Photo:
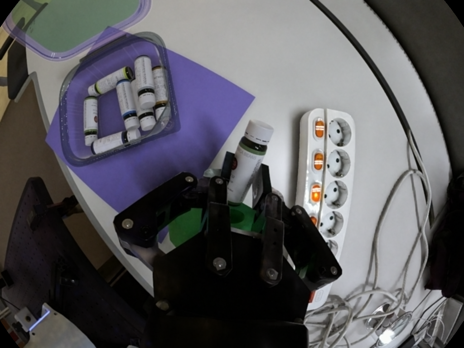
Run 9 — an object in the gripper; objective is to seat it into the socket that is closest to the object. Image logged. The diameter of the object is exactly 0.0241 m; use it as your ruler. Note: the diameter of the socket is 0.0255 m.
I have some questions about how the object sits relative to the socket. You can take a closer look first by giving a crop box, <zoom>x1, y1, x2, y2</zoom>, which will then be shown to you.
<zoom>180, 80, 330, 230</zoom>
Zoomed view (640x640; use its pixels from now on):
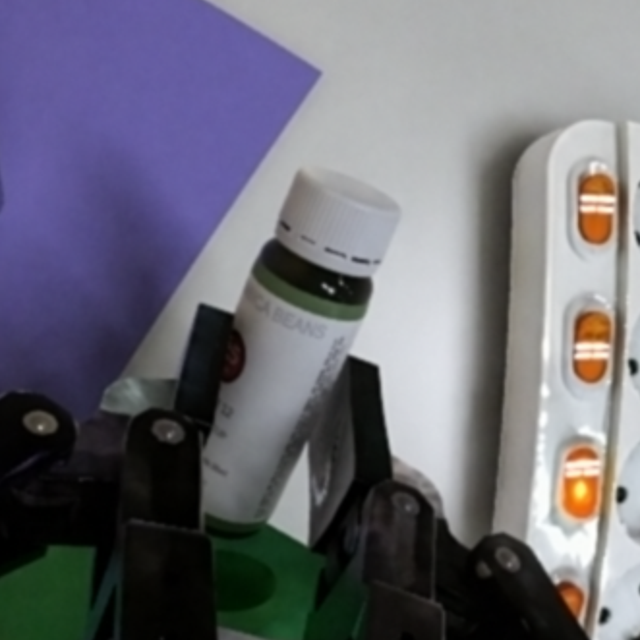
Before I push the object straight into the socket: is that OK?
No. Tilt the object's back end 15° left and 9° away from the camera, pivoting on its leading end. Shift the object 2.3 mm right and 10.8 mm toward the camera. Then push it straight in.
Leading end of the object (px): [216, 509]
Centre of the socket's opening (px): [220, 578]
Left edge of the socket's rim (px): [163, 573]
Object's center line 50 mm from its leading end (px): [296, 319]
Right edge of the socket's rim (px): [277, 583]
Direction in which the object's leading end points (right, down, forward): [-0.32, 0.82, 0.48]
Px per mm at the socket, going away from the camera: 2.4
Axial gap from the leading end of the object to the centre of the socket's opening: 11.6 mm
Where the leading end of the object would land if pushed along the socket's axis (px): [212, 553]
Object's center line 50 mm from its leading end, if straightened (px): [233, 294]
